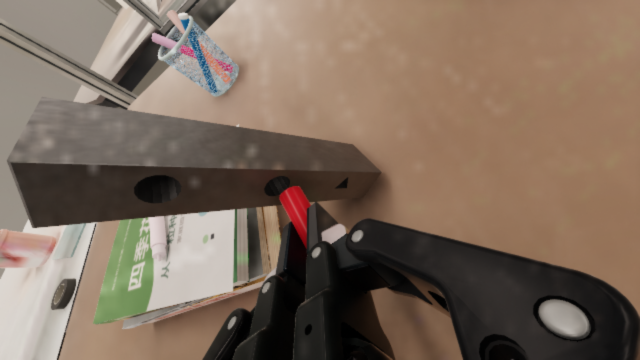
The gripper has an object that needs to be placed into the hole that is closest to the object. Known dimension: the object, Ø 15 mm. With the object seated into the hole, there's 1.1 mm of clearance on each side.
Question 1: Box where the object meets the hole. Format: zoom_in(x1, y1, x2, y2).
zoom_in(230, 160, 330, 260)
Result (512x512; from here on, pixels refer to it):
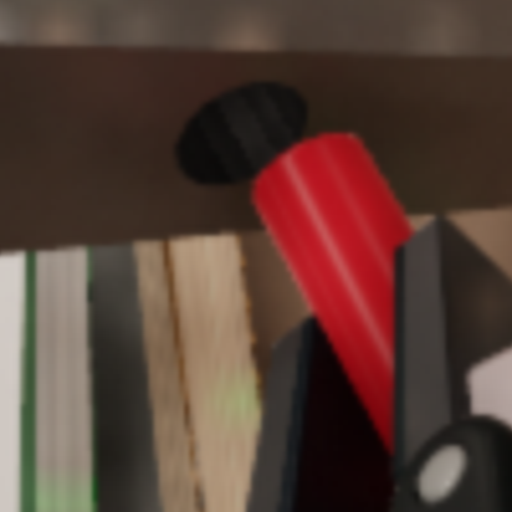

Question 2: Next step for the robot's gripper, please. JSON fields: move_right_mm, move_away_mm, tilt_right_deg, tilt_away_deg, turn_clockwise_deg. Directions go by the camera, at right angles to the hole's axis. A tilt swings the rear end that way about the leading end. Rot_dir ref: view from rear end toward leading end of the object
{"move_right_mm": -4.6, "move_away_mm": -3.2, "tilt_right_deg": 1, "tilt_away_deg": -11, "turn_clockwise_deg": 0}

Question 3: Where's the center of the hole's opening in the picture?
(243, 135)

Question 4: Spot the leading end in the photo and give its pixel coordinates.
(304, 165)

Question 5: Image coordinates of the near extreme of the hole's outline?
(218, 94)

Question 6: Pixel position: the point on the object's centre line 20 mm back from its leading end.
(381, 302)

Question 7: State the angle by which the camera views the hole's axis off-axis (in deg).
50.5°

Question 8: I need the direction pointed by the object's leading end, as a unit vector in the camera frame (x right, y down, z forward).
[-0.50, -0.77, 0.40]

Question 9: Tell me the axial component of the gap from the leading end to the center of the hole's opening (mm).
6.5 mm

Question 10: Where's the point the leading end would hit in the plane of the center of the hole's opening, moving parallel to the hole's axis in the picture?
(283, 130)

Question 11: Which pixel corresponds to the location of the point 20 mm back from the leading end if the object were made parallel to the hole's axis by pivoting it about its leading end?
(377, 287)
